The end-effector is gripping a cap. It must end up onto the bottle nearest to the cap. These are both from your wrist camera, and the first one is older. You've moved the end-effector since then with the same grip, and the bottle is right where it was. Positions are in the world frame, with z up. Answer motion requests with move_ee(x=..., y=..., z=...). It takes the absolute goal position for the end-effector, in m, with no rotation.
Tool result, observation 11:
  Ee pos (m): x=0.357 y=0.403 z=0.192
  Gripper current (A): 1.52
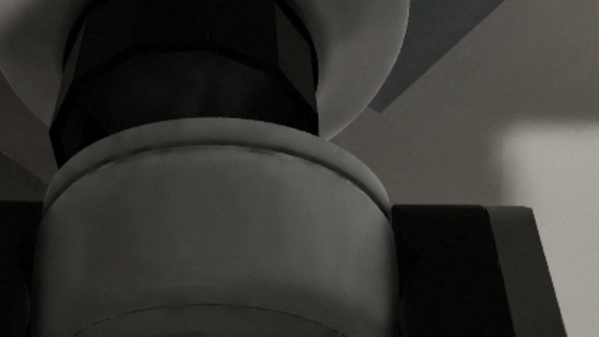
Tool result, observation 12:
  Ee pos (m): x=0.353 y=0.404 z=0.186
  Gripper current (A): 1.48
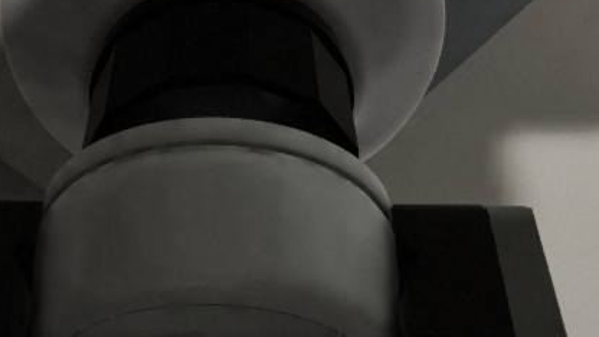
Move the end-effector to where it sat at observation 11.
move_ee(x=0.357, y=0.403, z=0.192)

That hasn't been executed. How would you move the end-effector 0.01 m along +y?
move_ee(x=0.353, y=0.414, z=0.186)
